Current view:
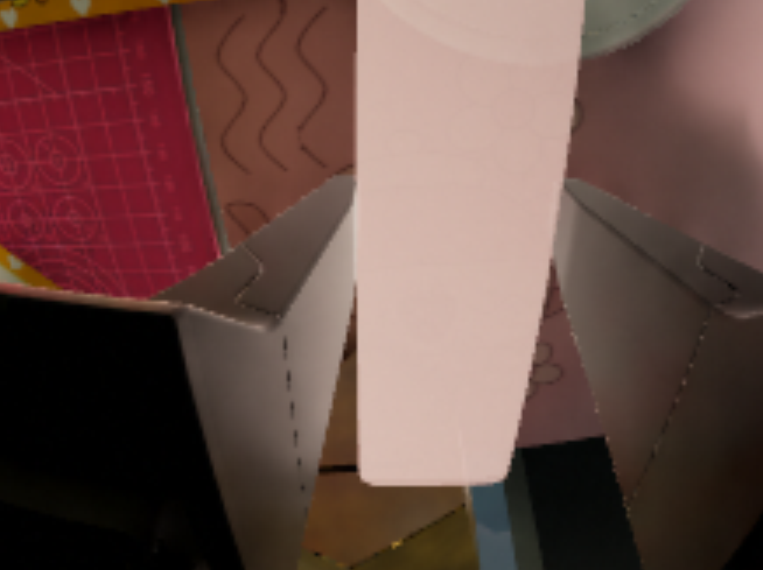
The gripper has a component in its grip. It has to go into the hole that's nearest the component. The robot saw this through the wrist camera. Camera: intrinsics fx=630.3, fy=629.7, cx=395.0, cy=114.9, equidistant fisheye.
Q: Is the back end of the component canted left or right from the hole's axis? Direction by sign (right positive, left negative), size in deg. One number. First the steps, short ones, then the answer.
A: Leading end at (433,482)
50 mm back along its center line: (449,327)
If it were straight, that would be at (397,327)
The difference has a component of 48.8 px right
At about 5.24 px/mm, that's 48.8 / 5.24 = 9.3 mm
Its back end leans asin(9.3 / 50) = 11° that way, so its leading end points left
Final answer: 11
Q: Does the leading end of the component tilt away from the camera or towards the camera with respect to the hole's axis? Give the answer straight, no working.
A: away
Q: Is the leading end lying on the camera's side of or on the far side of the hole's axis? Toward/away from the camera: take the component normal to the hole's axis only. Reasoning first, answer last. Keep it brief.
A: Leading end at (433,482), hole at (355,467)
Gap along the axis ≈ 3.0 mm
Pushed straight in, it lands at (434,489)
Its miss has a component of 41.8 px towards the camera
Scale that way ≈ 2.99 px/mm
Offset = 41.8 / 2.99 = 14.0 mm
Final answer: camera's side
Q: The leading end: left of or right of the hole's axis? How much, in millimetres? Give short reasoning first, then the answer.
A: Leading end at (433,482), hole at (355,467)
Gap along the axis ≈ 3.0 mm
Pushed straight in, it lands at (434,489)
Its miss has a component of 69.6 px right
Scale that way ≈ 4.03 px/mm
Offset = 69.6 / 4.03 = 17.3 mm
Final answer: right, 17.3 mm
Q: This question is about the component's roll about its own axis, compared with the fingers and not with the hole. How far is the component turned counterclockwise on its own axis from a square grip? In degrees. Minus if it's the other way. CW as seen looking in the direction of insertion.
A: 1
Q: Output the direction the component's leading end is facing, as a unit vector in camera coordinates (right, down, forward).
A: [-0.02, 0.94, 0.35]
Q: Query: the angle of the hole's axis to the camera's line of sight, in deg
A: 41°
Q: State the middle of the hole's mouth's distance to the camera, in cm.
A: 16.9 cm
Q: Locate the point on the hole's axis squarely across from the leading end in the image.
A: (352,460)
